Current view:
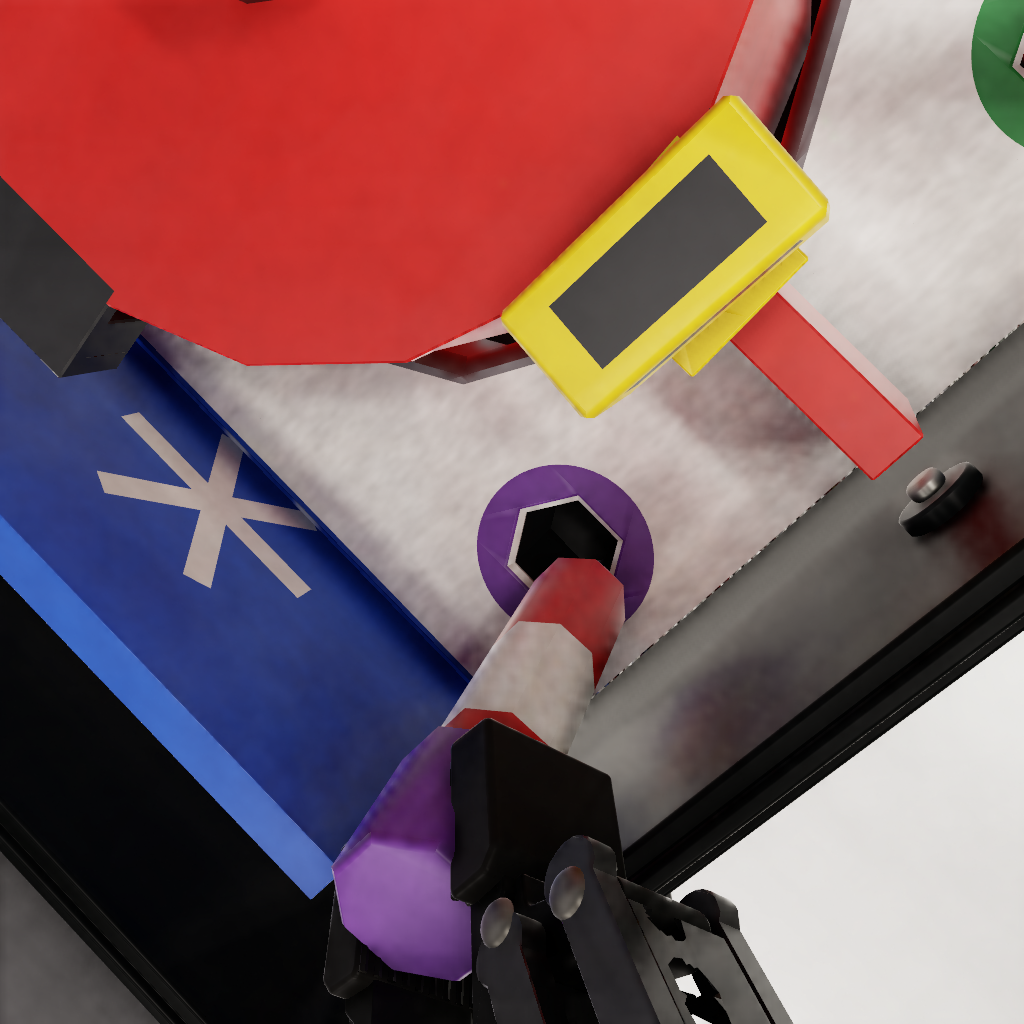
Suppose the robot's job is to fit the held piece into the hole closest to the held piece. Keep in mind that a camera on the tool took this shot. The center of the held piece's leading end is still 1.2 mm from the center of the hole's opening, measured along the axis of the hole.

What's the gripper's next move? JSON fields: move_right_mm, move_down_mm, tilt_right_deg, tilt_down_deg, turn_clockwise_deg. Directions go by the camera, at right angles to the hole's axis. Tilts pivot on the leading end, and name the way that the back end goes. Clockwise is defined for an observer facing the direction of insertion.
{"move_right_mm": -5.6, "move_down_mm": -3.4, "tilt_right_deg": 0, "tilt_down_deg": -8, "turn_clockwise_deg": 0}
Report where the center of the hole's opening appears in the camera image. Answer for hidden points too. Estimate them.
x=563, y=554
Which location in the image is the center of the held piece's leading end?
x=591, y=577
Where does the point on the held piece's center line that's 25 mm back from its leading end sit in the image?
x=555, y=645
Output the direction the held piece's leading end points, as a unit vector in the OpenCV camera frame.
[0.30, -0.37, 0.88]
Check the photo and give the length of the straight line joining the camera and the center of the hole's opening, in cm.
18.6 cm
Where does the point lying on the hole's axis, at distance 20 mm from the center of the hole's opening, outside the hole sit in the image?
x=532, y=588
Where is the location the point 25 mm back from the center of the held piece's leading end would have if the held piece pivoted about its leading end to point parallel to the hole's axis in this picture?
x=555, y=624
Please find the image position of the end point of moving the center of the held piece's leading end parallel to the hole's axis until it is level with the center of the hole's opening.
x=593, y=575
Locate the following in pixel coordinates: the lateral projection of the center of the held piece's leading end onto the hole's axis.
x=561, y=556
